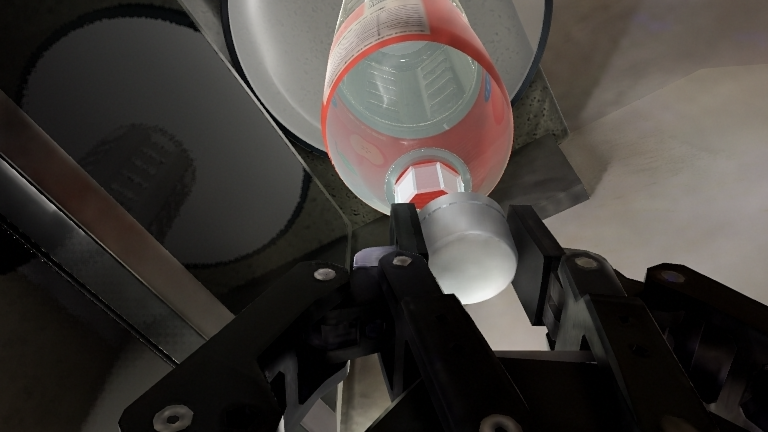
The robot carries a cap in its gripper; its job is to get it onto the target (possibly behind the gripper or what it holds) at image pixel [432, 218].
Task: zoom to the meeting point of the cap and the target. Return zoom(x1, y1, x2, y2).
zoom(330, 130, 560, 360)
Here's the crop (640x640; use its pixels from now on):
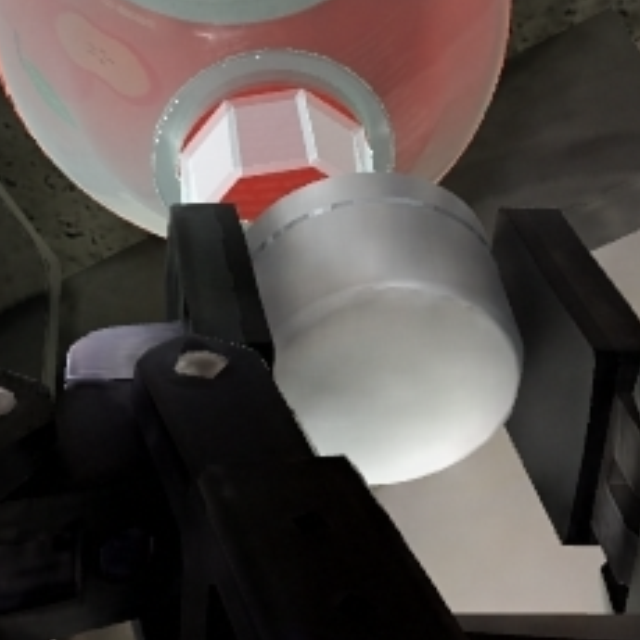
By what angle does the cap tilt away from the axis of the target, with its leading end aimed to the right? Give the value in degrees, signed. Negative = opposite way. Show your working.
Leading end at (357, 276)
20 mm back along its center line: (386, 395)
If it were straight, that would be at (381, 384)
The difference has a component of 3.1 px to the right
At about 9.45 px/mm, that's 3.1 / 9.45 = 0.3 mm
Its tail end leans asin(0.3 / 20) = 1° that way, so its leading end points to the left
Final answer: -1
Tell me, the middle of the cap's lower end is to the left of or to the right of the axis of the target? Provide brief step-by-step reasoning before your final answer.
Leading end at (357, 276), target at (285, 246)
Gap along the axis ≈ 7.0 mm
Pushed straight on, it lands at (350, 243)
Its miss has a component of 64.1 px to the right
Scale that way ≈ 8.26 px/mm
Offset = 64.1 / 8.26 = 7.8 mm
Final answer: Right
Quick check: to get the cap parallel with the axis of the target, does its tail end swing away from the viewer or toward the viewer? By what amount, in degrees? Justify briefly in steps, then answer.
If it were straight, the cap would be seen about 36° from end-on
It's seen about 41° from end-on
Its tail end leans 41 - 36 = 5° away from the viewer, so its leading end points toward the viewer
Final answer: Toward, 5°
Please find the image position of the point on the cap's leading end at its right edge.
(489, 251)
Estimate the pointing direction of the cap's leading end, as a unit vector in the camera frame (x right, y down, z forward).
[-0.04, -0.62, 0.78]
